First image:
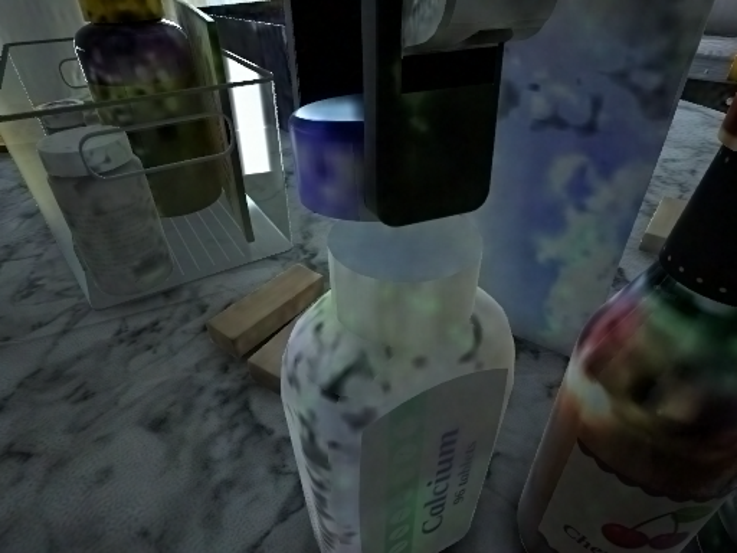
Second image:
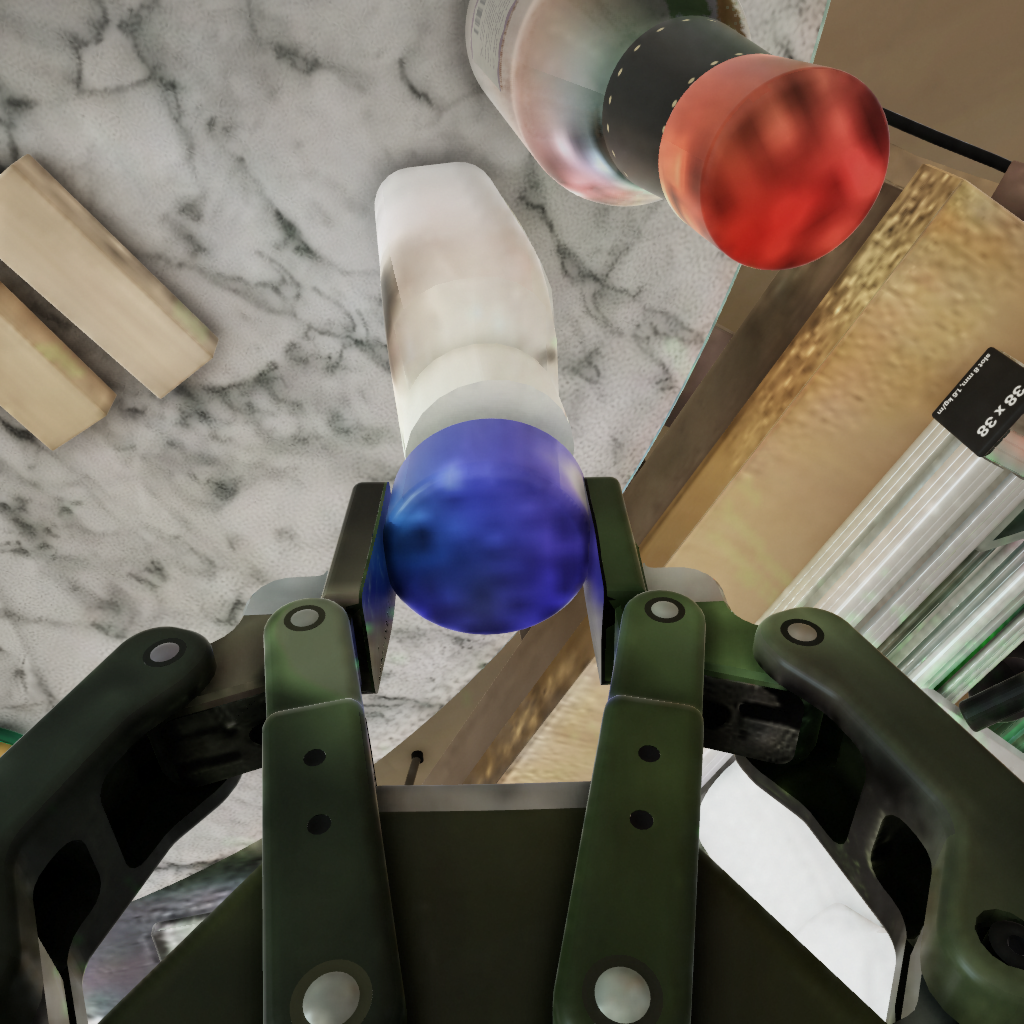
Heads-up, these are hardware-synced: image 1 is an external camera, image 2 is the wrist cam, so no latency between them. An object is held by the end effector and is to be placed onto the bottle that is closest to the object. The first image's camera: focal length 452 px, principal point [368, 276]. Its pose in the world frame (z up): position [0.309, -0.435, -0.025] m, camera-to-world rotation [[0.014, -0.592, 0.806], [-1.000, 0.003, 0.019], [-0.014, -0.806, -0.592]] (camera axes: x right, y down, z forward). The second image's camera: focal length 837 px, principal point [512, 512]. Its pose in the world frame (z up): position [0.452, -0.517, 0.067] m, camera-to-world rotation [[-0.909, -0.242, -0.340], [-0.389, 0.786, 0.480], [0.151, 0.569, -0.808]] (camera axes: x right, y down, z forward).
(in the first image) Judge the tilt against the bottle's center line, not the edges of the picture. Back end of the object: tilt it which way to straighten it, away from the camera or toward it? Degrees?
Toward the camera, 6°

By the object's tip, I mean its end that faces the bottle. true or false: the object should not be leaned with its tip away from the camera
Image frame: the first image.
false

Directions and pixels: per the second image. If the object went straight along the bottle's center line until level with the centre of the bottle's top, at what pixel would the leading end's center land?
[481, 472]

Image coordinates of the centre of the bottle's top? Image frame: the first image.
[404, 236]

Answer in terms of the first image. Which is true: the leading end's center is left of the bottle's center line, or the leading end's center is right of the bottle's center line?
left

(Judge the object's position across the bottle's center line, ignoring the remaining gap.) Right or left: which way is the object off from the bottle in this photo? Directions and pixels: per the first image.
It's off to the left.

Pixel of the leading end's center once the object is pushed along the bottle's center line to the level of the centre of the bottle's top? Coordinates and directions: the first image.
[389, 235]

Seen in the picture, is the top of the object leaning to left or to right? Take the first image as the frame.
left

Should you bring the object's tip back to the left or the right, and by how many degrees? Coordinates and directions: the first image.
The left, 4°

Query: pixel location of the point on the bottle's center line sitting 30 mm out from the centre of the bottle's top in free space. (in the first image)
[409, 104]

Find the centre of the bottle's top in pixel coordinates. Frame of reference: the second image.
[489, 458]

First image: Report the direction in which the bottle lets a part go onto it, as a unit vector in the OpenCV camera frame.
[0.01, 0.81, 0.59]

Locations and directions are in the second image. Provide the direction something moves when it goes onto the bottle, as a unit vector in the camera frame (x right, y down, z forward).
[-0.15, -0.57, 0.81]

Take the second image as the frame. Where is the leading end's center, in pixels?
[489, 505]

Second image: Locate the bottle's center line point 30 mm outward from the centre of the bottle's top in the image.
[511, 546]

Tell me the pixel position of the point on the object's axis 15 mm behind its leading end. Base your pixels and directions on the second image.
[489, 552]

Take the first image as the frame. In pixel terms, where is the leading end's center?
[390, 187]

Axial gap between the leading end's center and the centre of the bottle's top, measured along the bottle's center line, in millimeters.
12.3 mm
